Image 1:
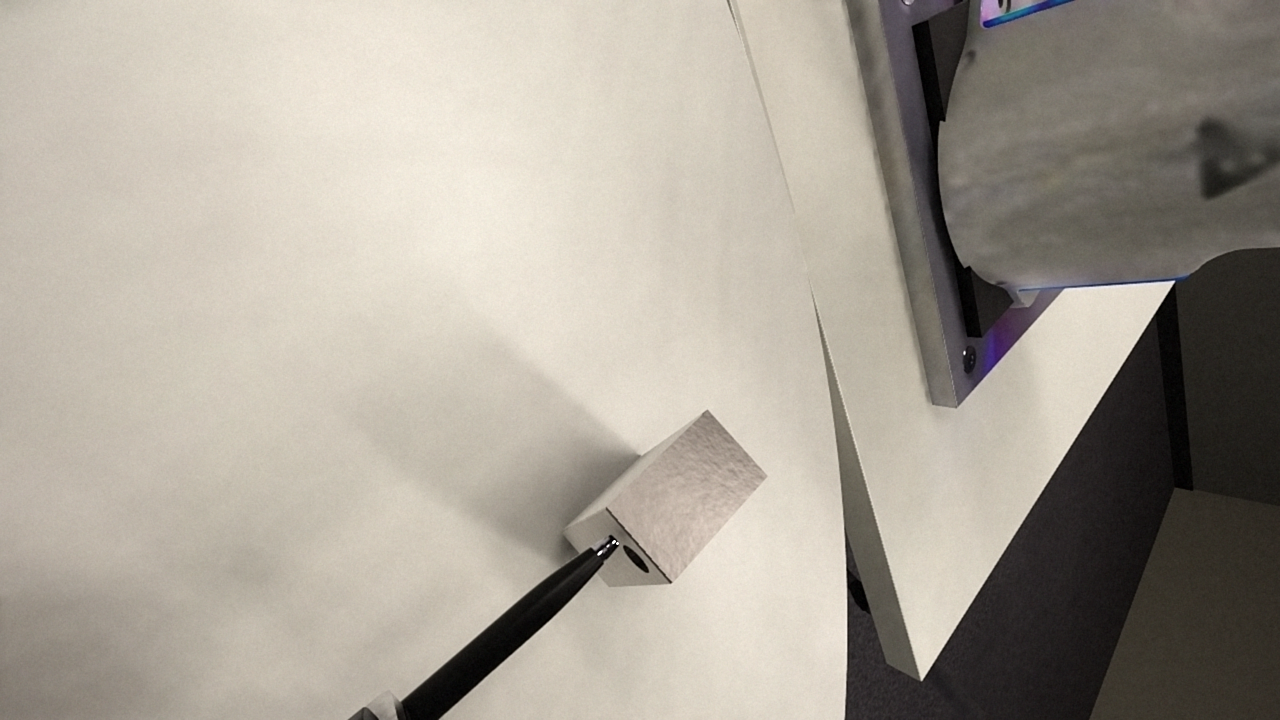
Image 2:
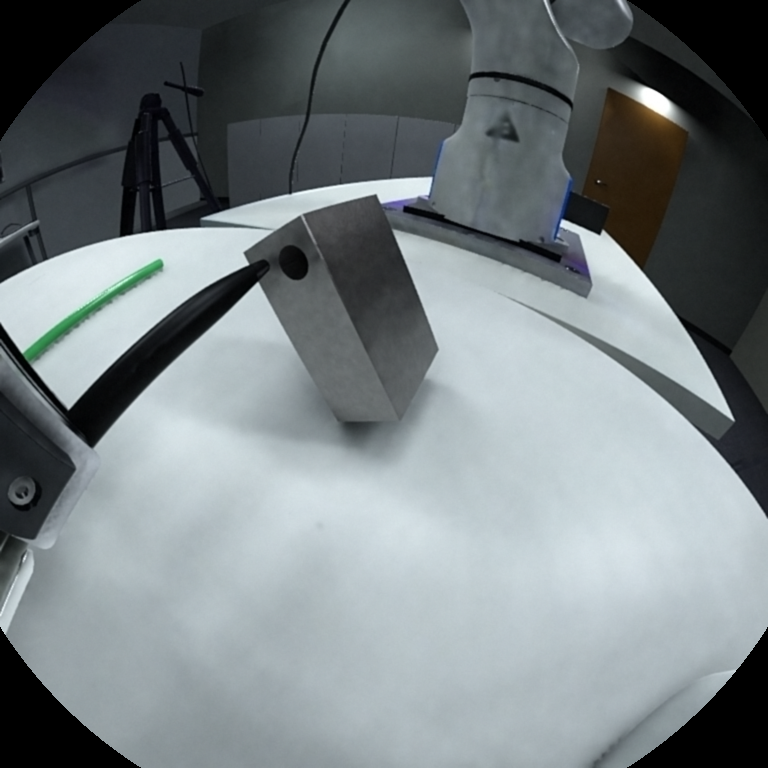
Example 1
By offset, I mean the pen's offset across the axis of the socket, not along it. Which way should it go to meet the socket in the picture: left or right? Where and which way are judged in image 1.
Right

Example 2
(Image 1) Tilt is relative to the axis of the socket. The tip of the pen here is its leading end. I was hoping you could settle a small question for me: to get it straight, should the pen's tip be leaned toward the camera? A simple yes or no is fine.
No

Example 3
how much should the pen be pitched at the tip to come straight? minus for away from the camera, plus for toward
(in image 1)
-5°

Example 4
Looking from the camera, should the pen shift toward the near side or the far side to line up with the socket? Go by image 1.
Far side

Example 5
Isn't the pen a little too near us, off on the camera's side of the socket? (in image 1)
Yes

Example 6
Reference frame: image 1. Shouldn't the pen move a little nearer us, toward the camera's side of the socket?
No

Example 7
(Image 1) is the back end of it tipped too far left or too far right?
left

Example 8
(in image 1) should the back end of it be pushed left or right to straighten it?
right
